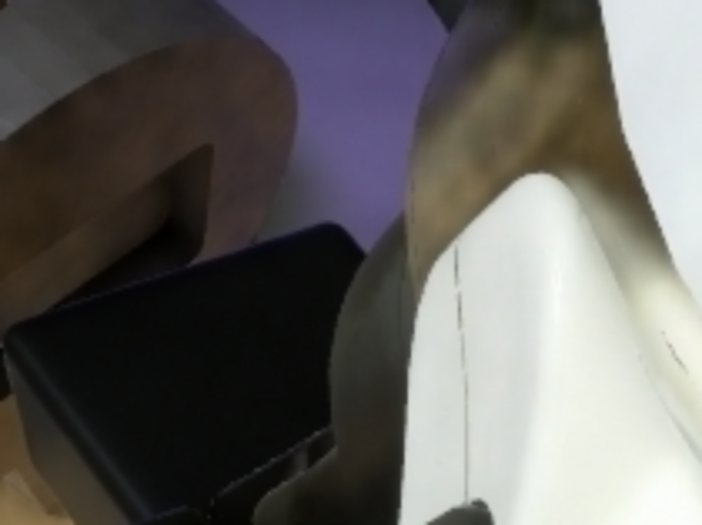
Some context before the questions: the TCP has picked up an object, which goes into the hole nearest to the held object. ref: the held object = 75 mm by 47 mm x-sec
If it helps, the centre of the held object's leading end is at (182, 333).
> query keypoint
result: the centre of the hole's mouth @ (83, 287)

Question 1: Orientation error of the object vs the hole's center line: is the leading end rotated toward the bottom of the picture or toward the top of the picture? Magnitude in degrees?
up, 11 deg

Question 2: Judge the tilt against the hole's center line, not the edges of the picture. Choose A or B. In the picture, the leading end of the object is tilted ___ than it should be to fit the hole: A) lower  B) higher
B
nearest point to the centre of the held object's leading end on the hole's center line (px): (177, 363)

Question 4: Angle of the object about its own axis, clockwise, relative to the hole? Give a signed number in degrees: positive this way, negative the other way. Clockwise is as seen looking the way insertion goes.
+2

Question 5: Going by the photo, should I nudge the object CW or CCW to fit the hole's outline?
Nudge it 2° CCW.

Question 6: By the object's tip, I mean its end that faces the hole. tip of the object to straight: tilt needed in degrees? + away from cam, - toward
-18°

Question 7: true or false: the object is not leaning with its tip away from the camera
false
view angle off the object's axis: 54 deg
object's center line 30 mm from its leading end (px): (256, 429)
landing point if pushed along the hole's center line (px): (84, 253)

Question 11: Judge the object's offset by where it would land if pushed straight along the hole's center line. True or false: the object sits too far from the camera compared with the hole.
False

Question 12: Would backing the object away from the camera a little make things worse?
No

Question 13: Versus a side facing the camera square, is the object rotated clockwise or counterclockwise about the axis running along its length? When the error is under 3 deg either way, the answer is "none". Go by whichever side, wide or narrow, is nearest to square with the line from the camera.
clockwise
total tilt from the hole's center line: 21 deg
